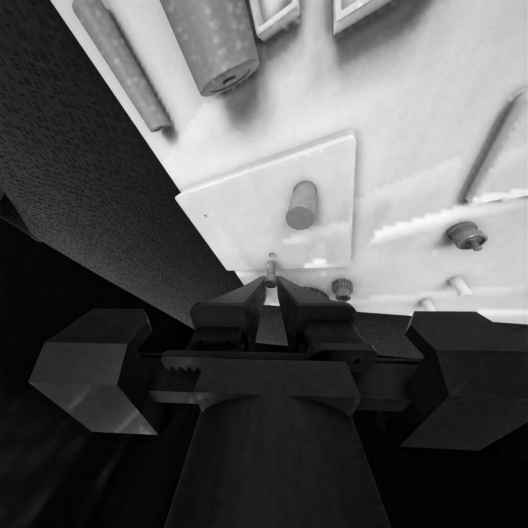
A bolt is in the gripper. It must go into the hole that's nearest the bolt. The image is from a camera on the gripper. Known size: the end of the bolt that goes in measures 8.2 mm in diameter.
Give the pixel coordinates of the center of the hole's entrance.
(272, 255)

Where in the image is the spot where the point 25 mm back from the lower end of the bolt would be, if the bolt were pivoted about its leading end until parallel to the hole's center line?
(264, 281)

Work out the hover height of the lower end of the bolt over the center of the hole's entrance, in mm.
8.9 mm

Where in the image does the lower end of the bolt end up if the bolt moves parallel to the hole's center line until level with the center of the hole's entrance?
(272, 256)

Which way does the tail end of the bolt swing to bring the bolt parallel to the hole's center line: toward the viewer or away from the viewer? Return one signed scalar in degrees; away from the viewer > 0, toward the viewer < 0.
+4

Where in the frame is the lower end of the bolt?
(270, 262)

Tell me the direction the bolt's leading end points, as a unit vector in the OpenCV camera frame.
[0.02, -0.73, 0.69]

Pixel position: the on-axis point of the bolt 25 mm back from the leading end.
(271, 281)

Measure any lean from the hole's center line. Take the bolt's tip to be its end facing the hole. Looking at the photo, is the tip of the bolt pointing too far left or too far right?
It's pointing too far left.

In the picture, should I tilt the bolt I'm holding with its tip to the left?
No
